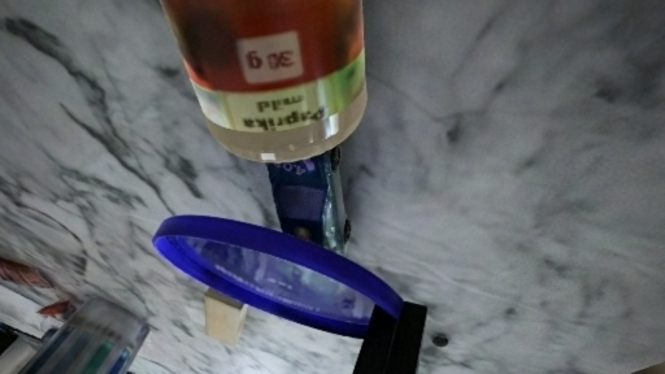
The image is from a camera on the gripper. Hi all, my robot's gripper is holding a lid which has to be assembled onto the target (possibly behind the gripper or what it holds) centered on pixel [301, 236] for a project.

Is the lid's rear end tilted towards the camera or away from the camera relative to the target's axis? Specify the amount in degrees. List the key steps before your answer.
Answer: If it were straight, the lid would be seen about 62° from end-on
It's seen about 76° from end-on
Its rear end leans 76 - 62 = 14° away from the camera, so its leading end points towards the camera
=> away, 14°
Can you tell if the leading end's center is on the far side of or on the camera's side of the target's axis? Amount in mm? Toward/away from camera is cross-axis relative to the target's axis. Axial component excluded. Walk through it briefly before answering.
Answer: Leading end at [284, 275], target at [301, 236]
Gap along the axis ≈ 18.9 mm
Pushed straight on, it lands at [302, 234]
Its miss has a component of 2.4 px towards the camera
Scale that way ≈ 1.47 px/mm
Offset = 2.4 / 1.47 = 1.6 mm
=> camera's side, 1.6 mm
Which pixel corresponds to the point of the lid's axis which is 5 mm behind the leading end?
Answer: [278, 289]
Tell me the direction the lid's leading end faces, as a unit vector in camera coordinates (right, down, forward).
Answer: [0.30, -0.82, 0.49]
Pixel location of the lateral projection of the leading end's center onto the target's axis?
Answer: [283, 278]
